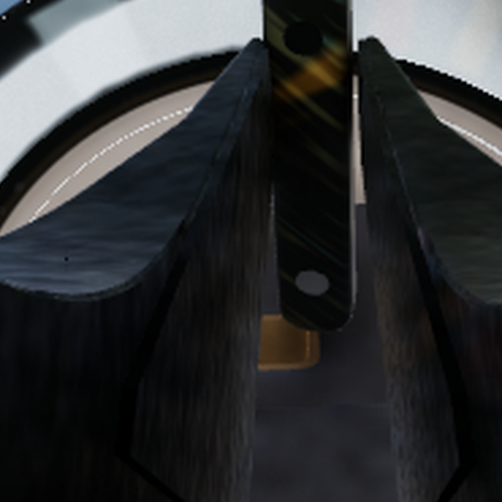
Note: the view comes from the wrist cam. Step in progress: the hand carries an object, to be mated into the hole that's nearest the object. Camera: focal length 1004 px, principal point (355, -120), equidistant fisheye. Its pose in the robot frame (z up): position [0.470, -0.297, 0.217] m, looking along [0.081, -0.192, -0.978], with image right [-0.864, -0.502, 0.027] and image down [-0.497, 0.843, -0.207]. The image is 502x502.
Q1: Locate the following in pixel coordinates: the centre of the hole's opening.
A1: (266, 342)
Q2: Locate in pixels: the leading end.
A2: (318, 318)
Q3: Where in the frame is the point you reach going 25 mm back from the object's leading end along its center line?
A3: (314, 210)
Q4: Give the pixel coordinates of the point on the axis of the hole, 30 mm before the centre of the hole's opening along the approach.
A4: (256, 211)
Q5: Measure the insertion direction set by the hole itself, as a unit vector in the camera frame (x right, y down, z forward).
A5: [0.00, 0.93, 0.36]
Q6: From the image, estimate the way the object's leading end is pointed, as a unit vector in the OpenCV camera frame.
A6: [0.00, 0.93, 0.37]
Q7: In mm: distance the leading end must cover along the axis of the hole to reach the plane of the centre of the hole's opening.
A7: 4 mm
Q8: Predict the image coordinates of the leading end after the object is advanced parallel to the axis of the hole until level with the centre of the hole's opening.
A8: (318, 332)
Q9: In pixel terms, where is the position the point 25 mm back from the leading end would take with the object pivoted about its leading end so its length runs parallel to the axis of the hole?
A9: (315, 208)
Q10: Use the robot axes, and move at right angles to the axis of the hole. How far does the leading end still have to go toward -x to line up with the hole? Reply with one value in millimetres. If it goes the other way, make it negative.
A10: -7
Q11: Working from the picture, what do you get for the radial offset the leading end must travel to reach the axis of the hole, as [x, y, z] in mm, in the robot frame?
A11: [7.1, 5.7, 1.9]
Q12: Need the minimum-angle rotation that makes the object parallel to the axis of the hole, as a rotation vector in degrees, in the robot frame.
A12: [1, 0, 0]
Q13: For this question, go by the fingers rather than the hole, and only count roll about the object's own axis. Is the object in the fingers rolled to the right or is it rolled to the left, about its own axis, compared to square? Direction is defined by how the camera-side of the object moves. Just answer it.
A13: Left
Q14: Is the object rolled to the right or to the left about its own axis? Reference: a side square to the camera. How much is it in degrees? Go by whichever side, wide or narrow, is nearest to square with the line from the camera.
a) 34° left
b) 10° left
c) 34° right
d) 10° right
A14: b
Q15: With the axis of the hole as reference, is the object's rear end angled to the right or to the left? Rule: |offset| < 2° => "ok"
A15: ok
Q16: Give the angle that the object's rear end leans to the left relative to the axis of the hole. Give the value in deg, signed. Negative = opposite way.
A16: 1
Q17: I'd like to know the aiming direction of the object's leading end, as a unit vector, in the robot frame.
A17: [-0.43, 0.71, -0.56]
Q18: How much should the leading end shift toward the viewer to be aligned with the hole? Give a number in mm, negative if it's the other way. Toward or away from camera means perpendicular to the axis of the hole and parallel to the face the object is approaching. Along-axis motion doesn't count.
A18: 2
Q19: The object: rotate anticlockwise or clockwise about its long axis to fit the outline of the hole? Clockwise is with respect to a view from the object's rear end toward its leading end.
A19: Anticlockwise
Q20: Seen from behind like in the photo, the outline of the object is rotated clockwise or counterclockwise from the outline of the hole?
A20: clockwise
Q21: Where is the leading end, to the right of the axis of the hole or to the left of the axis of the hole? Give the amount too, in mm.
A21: 9 mm right
